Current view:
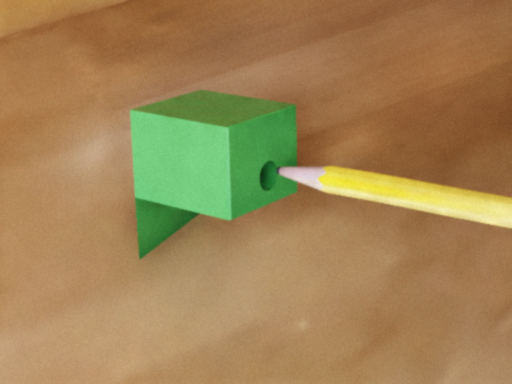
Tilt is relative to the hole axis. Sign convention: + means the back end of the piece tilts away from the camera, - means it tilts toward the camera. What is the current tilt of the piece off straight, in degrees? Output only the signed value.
+4
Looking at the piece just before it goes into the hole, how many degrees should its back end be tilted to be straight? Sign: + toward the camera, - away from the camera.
+4°
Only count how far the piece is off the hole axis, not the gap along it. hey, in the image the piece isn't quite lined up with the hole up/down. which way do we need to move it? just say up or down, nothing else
down
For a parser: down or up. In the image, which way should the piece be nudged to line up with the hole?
down
